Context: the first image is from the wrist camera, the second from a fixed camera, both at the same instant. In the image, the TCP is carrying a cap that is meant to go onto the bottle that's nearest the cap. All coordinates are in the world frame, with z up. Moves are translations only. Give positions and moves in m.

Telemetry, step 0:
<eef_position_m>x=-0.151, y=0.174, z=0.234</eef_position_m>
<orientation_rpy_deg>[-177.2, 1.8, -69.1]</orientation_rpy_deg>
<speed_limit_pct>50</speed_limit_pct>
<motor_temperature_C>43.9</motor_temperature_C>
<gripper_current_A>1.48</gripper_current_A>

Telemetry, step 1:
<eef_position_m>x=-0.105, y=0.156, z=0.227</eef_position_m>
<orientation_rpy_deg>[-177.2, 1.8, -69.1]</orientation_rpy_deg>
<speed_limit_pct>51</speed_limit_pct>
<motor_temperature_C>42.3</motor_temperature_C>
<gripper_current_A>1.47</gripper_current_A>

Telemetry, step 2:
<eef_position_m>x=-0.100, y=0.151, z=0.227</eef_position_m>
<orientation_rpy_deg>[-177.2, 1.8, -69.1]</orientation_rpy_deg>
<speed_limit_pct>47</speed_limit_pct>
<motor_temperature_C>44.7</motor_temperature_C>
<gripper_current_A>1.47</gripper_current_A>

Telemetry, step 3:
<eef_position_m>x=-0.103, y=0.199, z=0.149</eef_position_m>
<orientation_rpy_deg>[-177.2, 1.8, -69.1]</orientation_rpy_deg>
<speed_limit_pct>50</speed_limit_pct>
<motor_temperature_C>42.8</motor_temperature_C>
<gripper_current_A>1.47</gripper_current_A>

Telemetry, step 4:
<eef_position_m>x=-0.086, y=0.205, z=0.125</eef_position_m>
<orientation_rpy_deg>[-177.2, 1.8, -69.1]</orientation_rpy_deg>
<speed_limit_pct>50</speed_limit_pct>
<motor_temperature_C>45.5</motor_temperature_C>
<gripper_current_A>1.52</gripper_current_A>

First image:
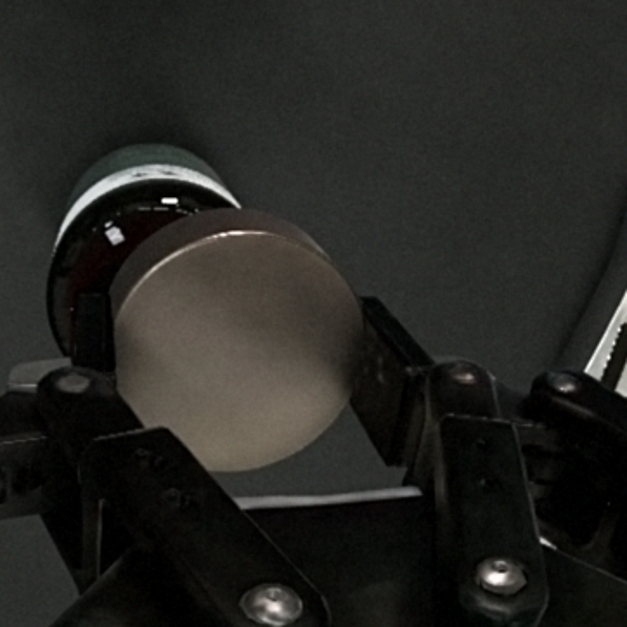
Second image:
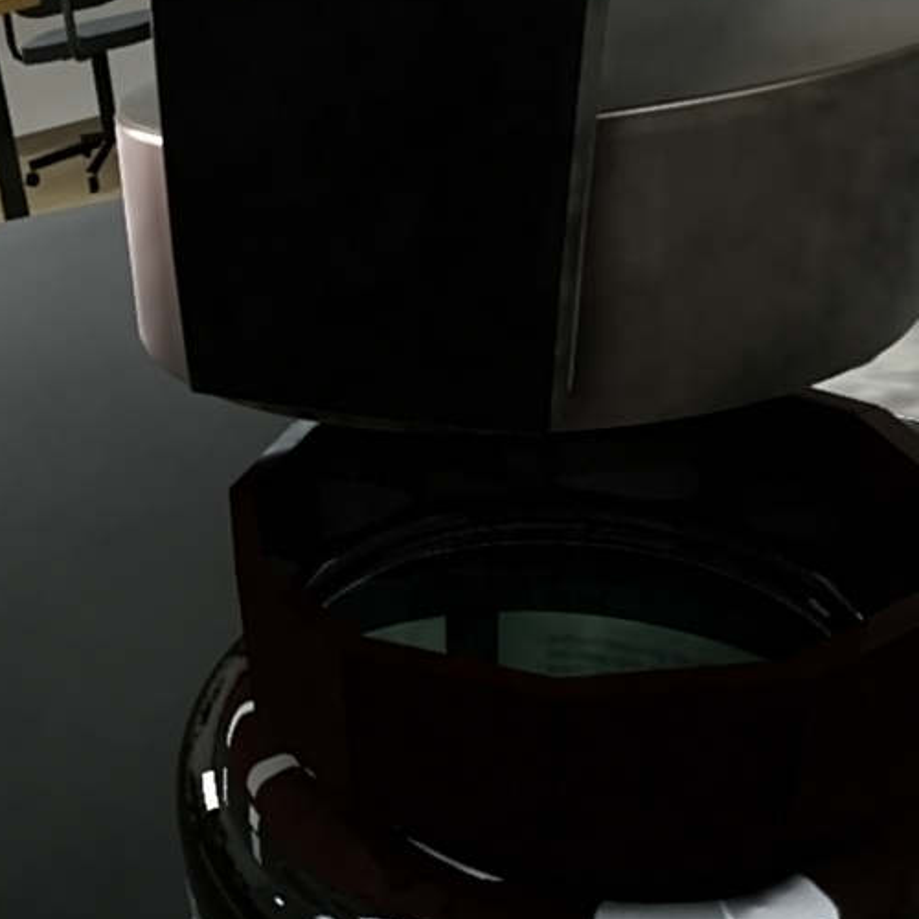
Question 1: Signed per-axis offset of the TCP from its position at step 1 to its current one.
x=0.019, y=0.049, z=-0.102

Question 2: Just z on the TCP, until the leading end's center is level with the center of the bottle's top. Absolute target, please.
x=-0.086, y=0.205, z=0.114
